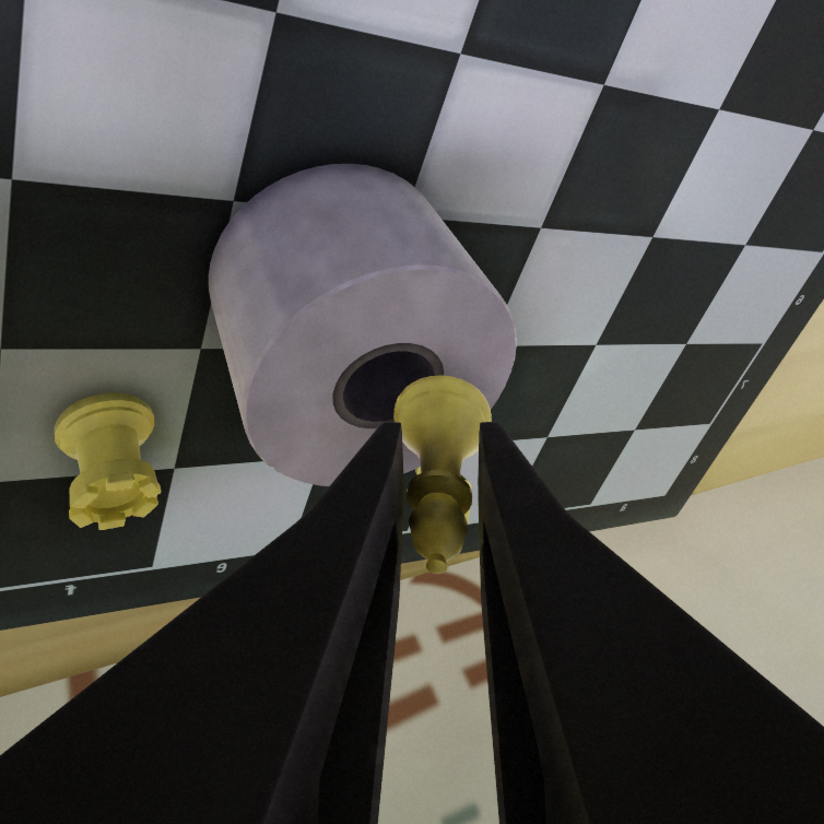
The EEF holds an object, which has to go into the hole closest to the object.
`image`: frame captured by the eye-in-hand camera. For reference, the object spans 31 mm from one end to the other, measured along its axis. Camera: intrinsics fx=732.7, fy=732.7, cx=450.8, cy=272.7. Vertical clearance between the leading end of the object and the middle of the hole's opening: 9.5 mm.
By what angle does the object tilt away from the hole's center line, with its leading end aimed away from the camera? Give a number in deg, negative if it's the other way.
14
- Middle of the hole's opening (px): (389, 387)
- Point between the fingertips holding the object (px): (440, 453)
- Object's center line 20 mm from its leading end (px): (442, 500)
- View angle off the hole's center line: 48°
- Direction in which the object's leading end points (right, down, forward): [-0.01, -0.50, 0.87]
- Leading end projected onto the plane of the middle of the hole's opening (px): (422, 376)
